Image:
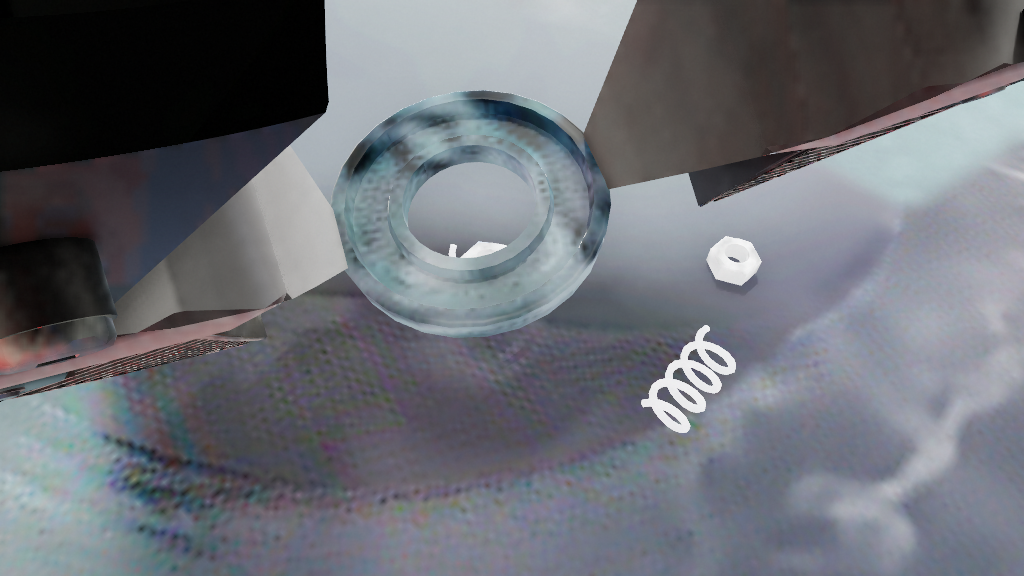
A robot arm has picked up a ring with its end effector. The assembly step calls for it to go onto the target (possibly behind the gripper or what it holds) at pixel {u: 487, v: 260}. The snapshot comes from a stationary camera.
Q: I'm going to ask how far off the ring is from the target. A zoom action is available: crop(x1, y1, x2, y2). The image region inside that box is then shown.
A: crop(290, 0, 740, 450)
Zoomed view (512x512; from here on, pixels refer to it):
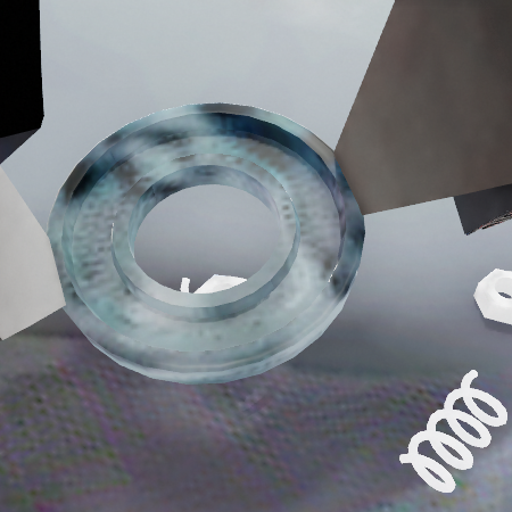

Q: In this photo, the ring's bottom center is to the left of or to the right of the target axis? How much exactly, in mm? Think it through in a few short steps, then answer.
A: Bottom at (207, 244), target at (224, 296)
Gap along the axis ≈ 7.2 mm
Pushed straight on, it lands at (207, 274)
Its miss has a component of 17.4 px left
Scale that way ≈ 6.23 px/mm
Offset = 17.4 / 6.23 = 2.8 mm
Answer: 2.8 mm left

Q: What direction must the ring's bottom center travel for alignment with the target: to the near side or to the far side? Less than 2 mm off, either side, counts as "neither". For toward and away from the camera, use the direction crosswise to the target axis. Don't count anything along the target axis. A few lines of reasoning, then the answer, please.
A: Bottom at (207, 244), target at (224, 296)
Gap along the axis ≈ 7.2 mm
Pushed straight on, it lands at (207, 274)
Its miss has a component of 21.2 px to the far side
Scale that way ≈ 4.77 px/mm
Offset = 21.2 / 4.77 = 4.4 mm
Answer: Near side

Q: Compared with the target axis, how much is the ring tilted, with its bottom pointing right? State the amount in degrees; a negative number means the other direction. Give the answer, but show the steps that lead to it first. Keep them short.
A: Bottom at (207, 244)
10 mm back along its center line: (199, 206)
If it were straight, that would be at (207, 197)
The difference has a component of 7.3 px left
At about 6.93 px/mm, that's 7.3 / 6.93 = 1.1 mm
Its back end leans asin(1.1 / 10) = 6° that way, so its bottom points right
Answer: +6

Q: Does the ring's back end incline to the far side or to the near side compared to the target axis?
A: Near side

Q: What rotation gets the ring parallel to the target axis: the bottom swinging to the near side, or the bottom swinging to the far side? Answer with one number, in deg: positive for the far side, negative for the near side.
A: -10
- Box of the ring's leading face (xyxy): [58, 126, 359, 384]
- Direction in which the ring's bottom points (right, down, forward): [0.06, 0.45, 0.89]
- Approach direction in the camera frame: [-0.04, 0.60, 0.80]
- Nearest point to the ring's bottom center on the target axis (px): (225, 266)
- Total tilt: 12°
